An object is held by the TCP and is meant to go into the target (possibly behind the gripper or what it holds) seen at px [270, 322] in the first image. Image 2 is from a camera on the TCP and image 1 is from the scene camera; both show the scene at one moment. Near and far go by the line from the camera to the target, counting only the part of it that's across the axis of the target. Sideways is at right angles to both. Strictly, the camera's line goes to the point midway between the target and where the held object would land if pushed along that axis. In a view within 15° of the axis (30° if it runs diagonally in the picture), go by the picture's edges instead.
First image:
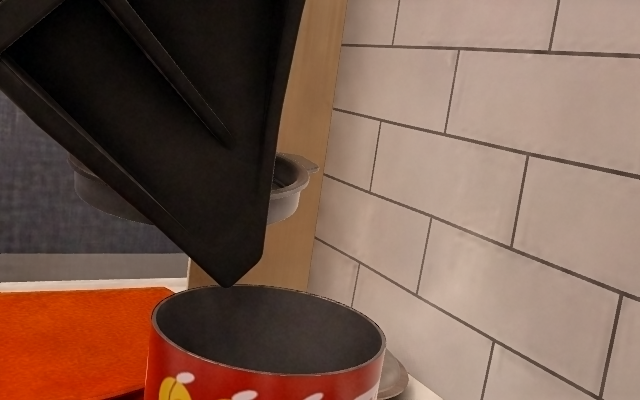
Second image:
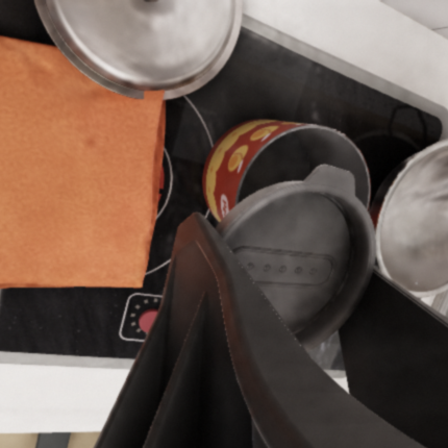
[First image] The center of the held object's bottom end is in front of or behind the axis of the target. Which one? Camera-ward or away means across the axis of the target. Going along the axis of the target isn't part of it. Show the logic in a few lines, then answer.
The first image: leading end at (190, 193), target at (270, 322)
The second image: leading end at (280, 266), target at (306, 203)
Let g be the gap along the axis, d the offset away from the first image's camera, and s the offset to the right in the first image
s ≈ -26.7 mm
In the first image it looks 32.7 mm out along the axis: 0.93 g + 0.36 d + 0.03 s = 32.7
In the second image it looks 2.1 mm out along the axis: 0.54 g - 0.82 d + 0.2 s = 2.1
Solving: g = 31.5 mm, d = 11.7 mm
=> Behind
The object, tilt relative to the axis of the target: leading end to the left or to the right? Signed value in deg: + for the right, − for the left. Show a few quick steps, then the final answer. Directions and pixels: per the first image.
Leading end at (190, 193)
10 mm back along its center line: (193, 159)
If it were straight, that would be at (194, 158)
The difference has a component of 0.4 px to the left
At about 3.65 px/mm, that's 0.4 / 3.65 = 0.1 mm
Its tail end leans asin(0.1 / 10) = 1° that way, so its leading end points to the right
=> 1
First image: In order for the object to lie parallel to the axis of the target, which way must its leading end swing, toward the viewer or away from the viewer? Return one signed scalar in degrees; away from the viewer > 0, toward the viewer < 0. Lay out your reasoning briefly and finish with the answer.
If it were straight, the object would be seen about 79° from end-on
It's seen about 72° from end-on
Its tail end leans 79 - 72 = 7° toward the viewer, so its leading end points away from the viewer
=> -7
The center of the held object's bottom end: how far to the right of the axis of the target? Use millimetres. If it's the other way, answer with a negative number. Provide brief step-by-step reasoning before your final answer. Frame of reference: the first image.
Leading end at (190, 193), target at (270, 322)
Gap along the axis ≈ 31.3 mm
Pushed straight in, it lands at (178, 298)
Its miss has a component of 94.5 px to the left
Scale that way ≈ 3.55 px/mm
Offset = 94.5 / 3.55 = 26.6 mm
=> -26.6
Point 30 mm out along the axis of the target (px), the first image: (285, 218)
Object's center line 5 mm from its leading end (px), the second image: (288, 273)
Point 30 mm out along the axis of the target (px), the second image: (347, 223)
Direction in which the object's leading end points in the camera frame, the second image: [-0.42, -0.37, 0.83]
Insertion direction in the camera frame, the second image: [-0.34, -0.29, 0.89]
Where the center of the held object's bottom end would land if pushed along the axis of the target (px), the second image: (248, 237)
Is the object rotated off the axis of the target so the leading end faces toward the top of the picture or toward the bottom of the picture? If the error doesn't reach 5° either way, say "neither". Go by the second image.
neither
